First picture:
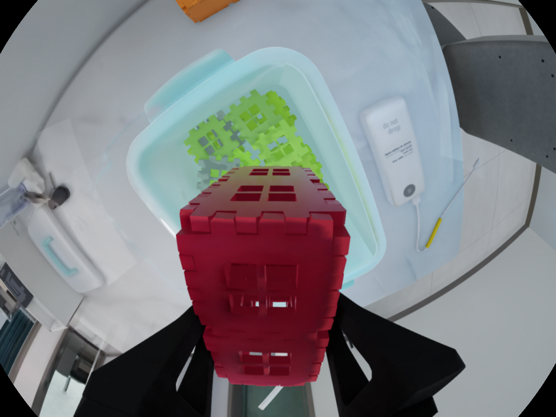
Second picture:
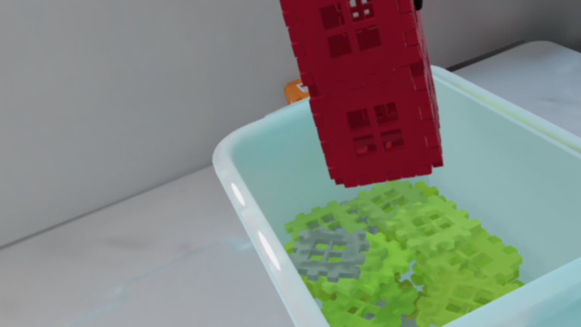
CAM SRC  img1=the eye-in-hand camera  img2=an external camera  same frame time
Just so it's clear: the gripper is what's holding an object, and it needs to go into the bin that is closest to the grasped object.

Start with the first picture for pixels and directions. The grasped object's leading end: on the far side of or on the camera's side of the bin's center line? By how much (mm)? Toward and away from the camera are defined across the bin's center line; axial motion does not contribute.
0 mm
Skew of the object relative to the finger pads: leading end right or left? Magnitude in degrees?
right, 4.7°
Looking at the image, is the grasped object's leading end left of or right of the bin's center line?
right
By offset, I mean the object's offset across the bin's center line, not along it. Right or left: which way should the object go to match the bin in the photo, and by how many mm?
Left, 1 mm
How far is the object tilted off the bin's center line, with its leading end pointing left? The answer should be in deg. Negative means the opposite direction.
-3.4
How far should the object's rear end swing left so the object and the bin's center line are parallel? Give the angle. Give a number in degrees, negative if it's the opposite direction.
-3.4
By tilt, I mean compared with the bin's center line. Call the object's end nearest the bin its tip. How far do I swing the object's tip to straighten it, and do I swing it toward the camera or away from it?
9.5°, toward the camera
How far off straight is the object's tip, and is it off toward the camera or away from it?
9.5°, away from the camera
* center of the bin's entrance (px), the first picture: [269, 219]
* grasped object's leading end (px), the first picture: [271, 230]
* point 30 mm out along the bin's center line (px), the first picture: [270, 240]
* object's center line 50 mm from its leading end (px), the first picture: [269, 266]
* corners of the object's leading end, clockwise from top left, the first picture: [235, 165], [308, 166], [301, 280], [242, 279]
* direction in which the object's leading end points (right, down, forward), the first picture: [0.01, -0.33, 0.94]
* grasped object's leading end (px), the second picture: [391, 140]
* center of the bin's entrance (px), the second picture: [393, 165]
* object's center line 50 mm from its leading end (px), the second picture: [371, 53]
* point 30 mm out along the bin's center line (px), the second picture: [385, 120]
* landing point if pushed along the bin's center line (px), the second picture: [396, 165]
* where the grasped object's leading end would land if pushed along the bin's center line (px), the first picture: [271, 219]
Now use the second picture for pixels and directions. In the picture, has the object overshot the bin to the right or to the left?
It has overshot to the right.
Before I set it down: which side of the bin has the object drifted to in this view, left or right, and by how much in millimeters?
Right, 1 millimeter
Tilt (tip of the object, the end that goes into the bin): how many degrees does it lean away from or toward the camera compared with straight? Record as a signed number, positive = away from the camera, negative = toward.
-9.7°
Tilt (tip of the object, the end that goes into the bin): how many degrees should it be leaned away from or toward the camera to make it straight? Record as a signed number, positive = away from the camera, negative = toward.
9.7°
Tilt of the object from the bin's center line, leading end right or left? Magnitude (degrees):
right, 2.7°
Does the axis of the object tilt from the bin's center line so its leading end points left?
no
